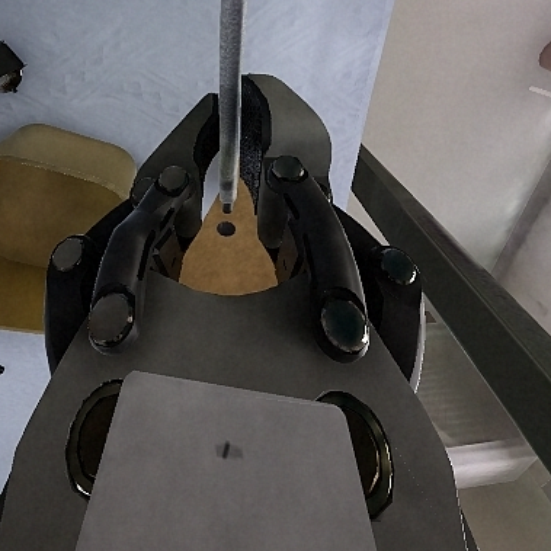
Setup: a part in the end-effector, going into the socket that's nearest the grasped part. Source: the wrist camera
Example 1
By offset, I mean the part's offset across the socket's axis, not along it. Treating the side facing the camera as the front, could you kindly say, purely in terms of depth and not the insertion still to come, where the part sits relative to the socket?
Behind it
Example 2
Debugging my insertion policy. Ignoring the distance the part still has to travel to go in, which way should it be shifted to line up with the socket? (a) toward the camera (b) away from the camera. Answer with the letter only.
a
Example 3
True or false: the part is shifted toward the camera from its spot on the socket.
False
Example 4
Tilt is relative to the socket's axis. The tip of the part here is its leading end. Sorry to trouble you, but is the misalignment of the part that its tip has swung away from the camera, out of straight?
Yes
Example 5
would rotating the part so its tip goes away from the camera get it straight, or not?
no
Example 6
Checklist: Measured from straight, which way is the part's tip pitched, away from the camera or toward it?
The tip is pitched 9° away from the camera.
